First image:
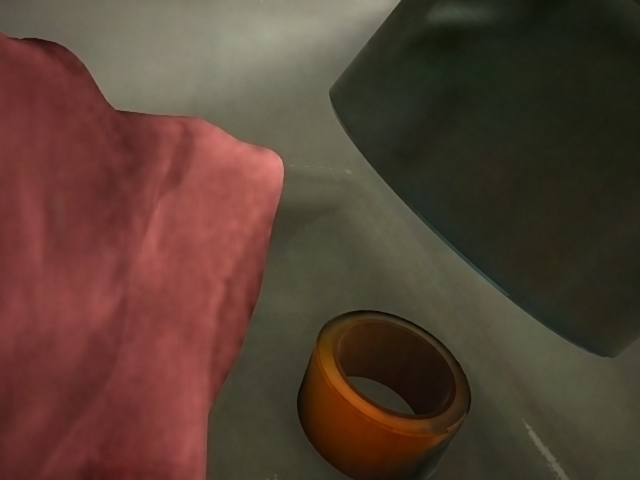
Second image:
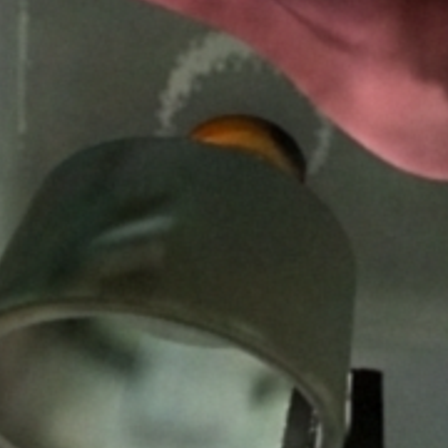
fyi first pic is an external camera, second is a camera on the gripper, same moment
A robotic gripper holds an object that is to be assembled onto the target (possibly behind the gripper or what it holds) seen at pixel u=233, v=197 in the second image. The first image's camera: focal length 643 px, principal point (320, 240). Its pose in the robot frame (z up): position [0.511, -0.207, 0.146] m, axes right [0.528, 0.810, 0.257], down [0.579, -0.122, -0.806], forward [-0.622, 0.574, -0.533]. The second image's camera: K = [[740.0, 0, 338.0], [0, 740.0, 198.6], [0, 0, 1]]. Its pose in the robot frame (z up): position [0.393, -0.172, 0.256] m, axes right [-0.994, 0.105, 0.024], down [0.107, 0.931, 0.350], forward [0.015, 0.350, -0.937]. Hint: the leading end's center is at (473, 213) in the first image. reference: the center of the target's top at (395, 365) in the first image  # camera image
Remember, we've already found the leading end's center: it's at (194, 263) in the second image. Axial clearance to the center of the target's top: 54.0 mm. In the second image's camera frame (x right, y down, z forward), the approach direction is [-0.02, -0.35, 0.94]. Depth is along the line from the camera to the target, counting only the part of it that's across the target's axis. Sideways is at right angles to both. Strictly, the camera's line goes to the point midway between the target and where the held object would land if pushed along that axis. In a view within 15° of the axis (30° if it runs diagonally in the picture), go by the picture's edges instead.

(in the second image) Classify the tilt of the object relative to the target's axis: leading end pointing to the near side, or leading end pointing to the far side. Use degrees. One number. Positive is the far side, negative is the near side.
-25

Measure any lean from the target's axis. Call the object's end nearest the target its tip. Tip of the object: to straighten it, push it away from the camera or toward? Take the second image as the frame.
Away

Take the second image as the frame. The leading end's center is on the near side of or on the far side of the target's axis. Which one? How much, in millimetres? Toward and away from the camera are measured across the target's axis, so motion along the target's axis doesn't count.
0 mm

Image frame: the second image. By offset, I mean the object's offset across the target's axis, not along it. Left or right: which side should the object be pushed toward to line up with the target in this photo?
right

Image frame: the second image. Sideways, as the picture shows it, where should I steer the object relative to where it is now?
Further right
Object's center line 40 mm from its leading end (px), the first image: (610, 75)
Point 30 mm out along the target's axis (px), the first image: (433, 282)
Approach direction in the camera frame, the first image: [-0.26, 0.81, 0.53]
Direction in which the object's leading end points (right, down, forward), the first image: [-0.63, 0.70, 0.35]
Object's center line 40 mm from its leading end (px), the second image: (155, 401)
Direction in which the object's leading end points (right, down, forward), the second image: [0.08, -0.70, 0.71]
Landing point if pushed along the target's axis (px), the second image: (220, 192)
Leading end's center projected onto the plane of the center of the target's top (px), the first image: (397, 377)
